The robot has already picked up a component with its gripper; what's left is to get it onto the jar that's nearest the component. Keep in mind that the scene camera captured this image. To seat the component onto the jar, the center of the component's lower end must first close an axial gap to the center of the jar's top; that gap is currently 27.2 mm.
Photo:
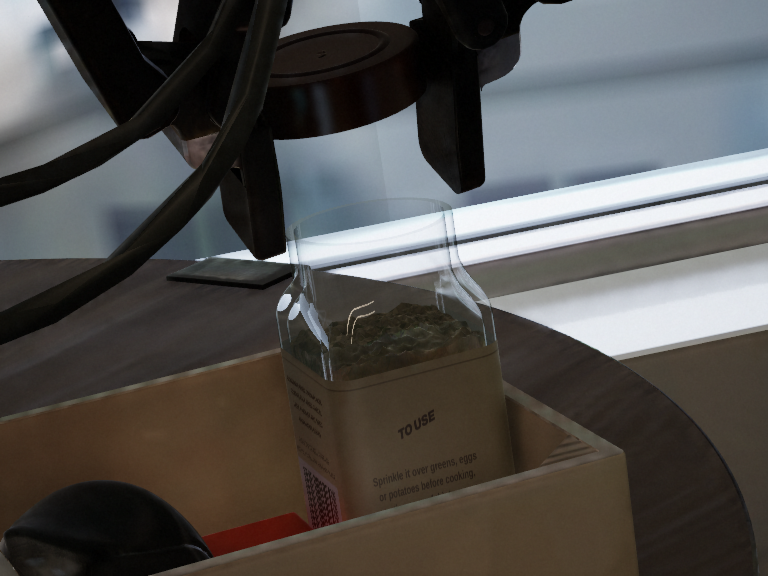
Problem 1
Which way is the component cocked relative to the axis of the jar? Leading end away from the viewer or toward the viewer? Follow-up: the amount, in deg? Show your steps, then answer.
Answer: Leading end at (331, 104)
10 mm back along its center line: (322, 62)
If it were straight, that would be at (325, 61)
The difference has a component of 0.8 px toward the viewer
At about 0.83 px/mm, that's 0.8 / 0.83 = 1.0 mm
Its rear end leans asin(1.0 / 10) = 6° that way, so its leading end points away from the viewer
So: 6° away
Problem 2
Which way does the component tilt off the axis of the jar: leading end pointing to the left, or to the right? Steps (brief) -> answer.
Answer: Leading end at (331, 104)
10 mm back along its center line: (322, 62)
If it were straight, that would be at (325, 61)
The difference has a component of 2.8 px to the left
At about 4.45 px/mm, that's 2.8 / 4.45 = 0.6 mm
Its rear end leans asin(0.6 / 10) = 3° that way, so its leading end points to the right
So: right
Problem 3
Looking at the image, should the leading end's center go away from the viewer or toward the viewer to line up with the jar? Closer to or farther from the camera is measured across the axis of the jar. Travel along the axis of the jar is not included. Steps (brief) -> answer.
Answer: Leading end at (331, 104), jar at (368, 221)
Gap along the axis ≈ 27.2 mm
Pushed straight on, it lands at (348, 219)
Its miss has a component of 4.1 px away from the viewer
Scale that way ≈ 1.09 px/mm
Offset = 4.1 / 1.09 = 3.8 mm
So: toward
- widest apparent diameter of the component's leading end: 195 px
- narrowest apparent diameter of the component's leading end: 57 px
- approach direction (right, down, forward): [0.14, 0.95, 0.28]
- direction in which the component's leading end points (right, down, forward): [0.20, 0.91, 0.36]
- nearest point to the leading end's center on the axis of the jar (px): (351, 105)
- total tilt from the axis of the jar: 6°
